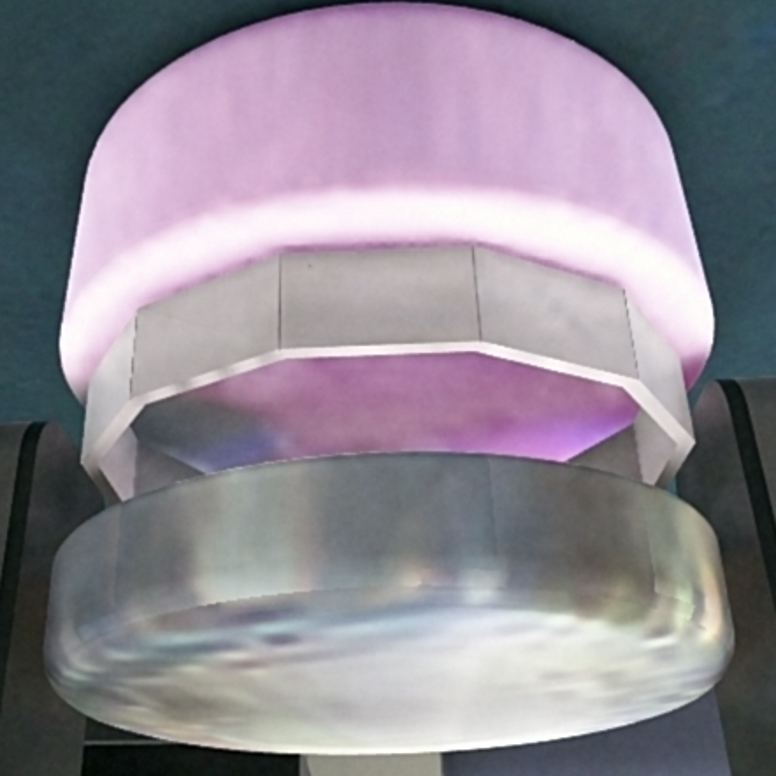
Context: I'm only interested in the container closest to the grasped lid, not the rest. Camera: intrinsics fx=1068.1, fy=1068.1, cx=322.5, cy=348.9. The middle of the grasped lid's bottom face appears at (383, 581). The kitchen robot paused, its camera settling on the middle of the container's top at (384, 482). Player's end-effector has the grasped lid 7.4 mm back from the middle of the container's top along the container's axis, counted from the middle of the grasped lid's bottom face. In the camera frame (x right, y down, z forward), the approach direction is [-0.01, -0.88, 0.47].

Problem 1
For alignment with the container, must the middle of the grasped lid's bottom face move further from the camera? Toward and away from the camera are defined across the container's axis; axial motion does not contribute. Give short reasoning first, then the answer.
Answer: Leading end at (383, 581), container at (384, 482)
Gap along the axis ≈ 7.4 mm
Pushed straight on, it lands at (380, 506)
Its miss has a component of 22.9 px further from the camera
Scale that way ≈ 3.76 px/mm
Offset = 22.9 / 3.76 = 6.1 mm
Answer: no
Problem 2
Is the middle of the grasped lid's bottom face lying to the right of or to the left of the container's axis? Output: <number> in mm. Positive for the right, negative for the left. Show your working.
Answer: Leading end at (383, 581), container at (384, 482)
Gap along the axis ≈ 7.4 mm
Pushed straight on, it lands at (380, 506)
Its miss has a component of 5.2 px to the left
Scale that way ≈ 10.65 px/mm
Offset = 5.2 / 10.65 = 0.5 mm
Answer: -0.5
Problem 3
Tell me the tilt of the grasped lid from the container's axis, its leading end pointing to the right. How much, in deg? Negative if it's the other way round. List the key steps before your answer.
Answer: Leading end at (383, 581)
10 mm back along its center line: (388, 691)
If it were straight, that would be at (387, 692)
The difference has a component of 1.2 px to the right
At about 11.28 px/mm, that's 1.2 / 11.28 = 0.1 mm
Its rear end leans asin(0.1 / 10) = 1° that way, so its leading end points to the left
Answer: -1
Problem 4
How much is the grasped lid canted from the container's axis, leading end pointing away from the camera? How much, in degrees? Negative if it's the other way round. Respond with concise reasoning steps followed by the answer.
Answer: If it were straight, the grasped lid would be seen about 74° from end-on
It's seen about 73° from end-on
Its rear end leans 74 - 73 = 1° nearer to the camera, so its leading end points further from the camera
Answer: +1
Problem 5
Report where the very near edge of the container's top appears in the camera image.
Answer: (379, 341)
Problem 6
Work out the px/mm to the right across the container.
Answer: 10.9
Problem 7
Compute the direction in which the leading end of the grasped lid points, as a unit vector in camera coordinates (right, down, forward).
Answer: [-0.02, -0.87, 0.49]
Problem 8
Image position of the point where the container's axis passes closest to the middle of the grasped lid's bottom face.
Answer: (387, 561)
